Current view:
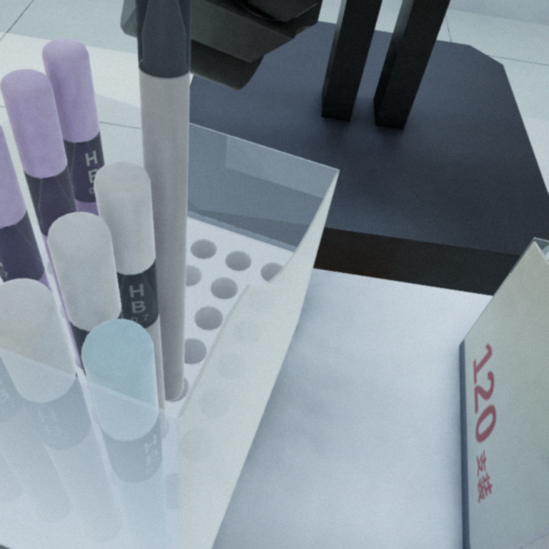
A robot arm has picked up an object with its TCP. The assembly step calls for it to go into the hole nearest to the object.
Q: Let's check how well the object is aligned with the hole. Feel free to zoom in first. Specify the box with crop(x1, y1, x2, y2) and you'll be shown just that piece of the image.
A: crop(90, 300, 230, 440)
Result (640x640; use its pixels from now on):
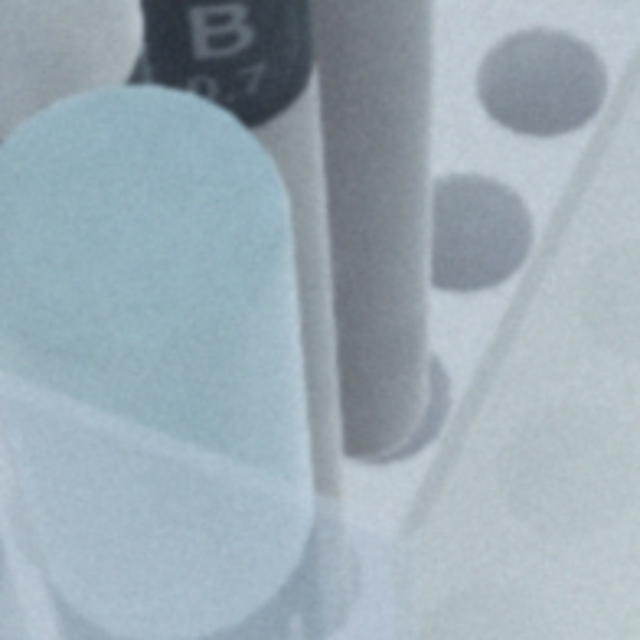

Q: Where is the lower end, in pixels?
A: (360, 410)

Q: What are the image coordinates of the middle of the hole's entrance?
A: (378, 397)

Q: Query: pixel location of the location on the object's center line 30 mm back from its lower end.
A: (356, 110)

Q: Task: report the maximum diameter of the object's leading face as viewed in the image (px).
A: 134 px

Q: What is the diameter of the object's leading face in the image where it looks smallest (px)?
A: 111 px

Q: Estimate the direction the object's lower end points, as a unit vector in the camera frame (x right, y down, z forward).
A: [-0.12, 0.71, 0.70]

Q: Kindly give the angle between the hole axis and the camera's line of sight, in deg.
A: 28°

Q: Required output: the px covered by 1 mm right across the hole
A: 15.5

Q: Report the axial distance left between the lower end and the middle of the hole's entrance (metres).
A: 0.0033 m

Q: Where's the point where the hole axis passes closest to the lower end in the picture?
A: (377, 373)

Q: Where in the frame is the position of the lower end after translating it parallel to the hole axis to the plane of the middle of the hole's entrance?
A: (361, 434)

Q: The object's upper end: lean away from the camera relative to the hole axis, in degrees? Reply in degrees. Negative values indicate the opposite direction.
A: 6

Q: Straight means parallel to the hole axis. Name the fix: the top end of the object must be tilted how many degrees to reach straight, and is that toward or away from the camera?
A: 6 degrees toward the camera

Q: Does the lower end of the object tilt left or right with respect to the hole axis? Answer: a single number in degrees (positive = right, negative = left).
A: -1

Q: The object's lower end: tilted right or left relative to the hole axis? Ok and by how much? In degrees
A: Left, 1°

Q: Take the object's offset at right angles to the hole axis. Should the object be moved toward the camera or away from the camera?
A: away from the camera
